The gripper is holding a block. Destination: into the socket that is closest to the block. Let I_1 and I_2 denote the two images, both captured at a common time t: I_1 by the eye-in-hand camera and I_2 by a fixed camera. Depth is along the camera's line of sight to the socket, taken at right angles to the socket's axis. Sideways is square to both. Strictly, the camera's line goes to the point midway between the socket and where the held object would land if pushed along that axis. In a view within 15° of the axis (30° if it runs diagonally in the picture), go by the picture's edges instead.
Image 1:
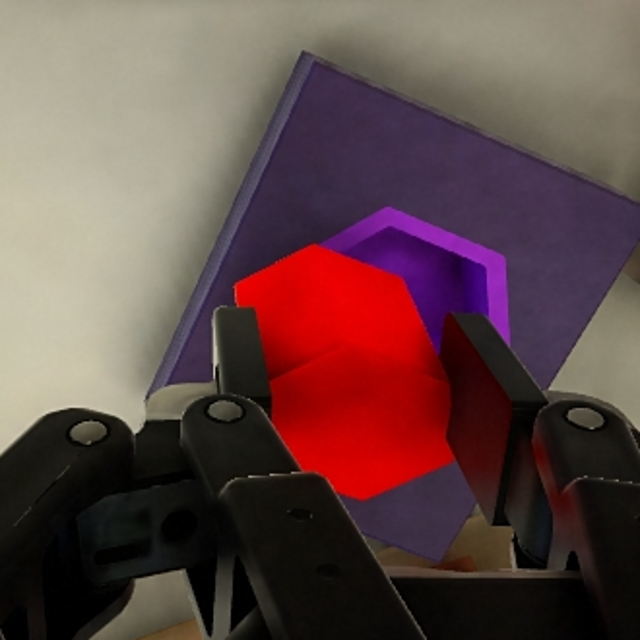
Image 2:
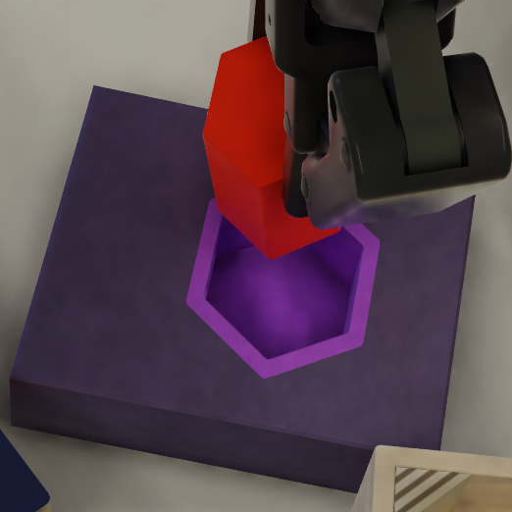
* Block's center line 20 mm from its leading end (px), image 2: (281, 144)
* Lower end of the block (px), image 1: (322, 315)
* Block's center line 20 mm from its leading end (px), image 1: (337, 366)
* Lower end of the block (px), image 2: (286, 182)
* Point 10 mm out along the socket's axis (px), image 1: (406, 329)
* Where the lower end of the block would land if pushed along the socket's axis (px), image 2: (281, 204)
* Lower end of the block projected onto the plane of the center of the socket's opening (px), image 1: (317, 299)
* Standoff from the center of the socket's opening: 10.4 mm
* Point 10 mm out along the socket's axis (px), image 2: (289, 251)
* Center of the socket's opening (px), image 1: (397, 313)
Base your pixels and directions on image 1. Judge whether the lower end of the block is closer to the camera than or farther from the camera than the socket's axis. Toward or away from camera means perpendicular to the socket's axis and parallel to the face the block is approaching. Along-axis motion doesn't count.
Closer
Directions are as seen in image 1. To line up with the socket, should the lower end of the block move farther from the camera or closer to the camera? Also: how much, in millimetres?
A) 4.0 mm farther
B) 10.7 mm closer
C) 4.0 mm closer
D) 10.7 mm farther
D
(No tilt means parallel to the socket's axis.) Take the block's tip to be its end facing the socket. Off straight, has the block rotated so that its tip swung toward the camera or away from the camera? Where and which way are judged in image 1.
Toward the camera
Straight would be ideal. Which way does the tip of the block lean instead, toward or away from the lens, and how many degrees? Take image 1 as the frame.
Toward the lens, 10°
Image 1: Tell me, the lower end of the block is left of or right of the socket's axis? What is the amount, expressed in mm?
15.2 mm left
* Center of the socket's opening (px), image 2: (285, 271)
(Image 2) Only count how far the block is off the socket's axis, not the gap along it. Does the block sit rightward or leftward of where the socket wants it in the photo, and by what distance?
Leftward, 4.3 mm
